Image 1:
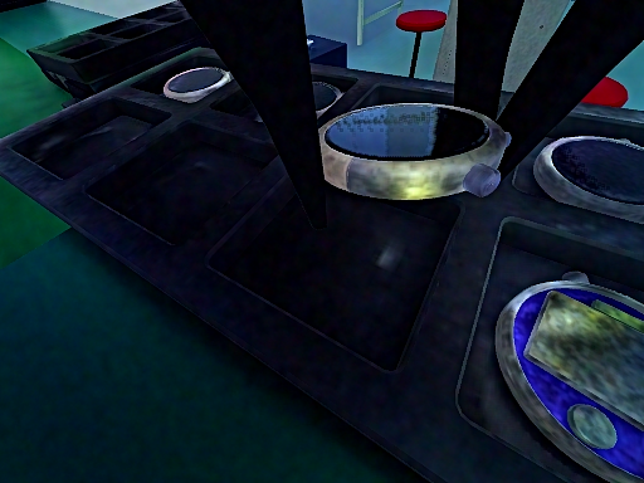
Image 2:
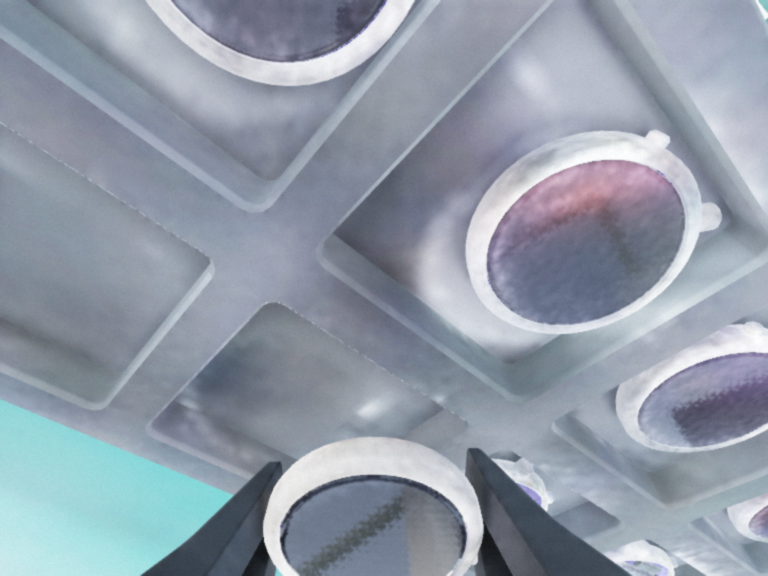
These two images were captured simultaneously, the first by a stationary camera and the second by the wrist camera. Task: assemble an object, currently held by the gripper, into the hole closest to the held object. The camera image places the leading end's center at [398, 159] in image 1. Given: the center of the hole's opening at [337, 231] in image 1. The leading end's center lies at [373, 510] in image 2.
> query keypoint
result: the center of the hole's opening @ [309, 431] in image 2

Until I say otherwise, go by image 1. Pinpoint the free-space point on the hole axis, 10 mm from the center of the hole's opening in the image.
[336, 210]

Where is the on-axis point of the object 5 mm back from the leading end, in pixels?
[400, 140]

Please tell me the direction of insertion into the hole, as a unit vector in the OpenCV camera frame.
[0.08, 0.59, 0.80]

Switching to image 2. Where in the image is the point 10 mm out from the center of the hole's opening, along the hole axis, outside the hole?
[303, 465]

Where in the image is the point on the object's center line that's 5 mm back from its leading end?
[373, 531]

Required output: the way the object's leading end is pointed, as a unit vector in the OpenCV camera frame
[-0.01, -0.40, 0.91]

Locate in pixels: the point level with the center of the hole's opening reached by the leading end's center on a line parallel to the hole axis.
[376, 425]

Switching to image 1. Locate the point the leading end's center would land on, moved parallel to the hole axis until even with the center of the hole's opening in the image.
[387, 215]

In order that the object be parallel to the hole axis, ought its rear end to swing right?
yes

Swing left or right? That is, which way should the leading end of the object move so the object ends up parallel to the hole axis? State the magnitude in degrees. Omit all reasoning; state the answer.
3° left

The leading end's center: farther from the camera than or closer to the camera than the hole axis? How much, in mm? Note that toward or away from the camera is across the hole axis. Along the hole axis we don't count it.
8.4 mm farther

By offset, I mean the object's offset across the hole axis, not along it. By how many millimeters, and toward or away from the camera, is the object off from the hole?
8.4 mm away from the camera.

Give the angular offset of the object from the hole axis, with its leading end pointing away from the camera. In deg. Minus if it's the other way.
-12

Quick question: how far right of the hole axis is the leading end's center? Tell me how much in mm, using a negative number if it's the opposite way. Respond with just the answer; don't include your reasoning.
15.9

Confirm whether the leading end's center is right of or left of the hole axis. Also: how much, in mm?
15.9 mm right

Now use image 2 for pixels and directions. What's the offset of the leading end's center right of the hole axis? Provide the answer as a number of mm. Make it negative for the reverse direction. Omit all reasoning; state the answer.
17.4

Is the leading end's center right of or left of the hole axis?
right
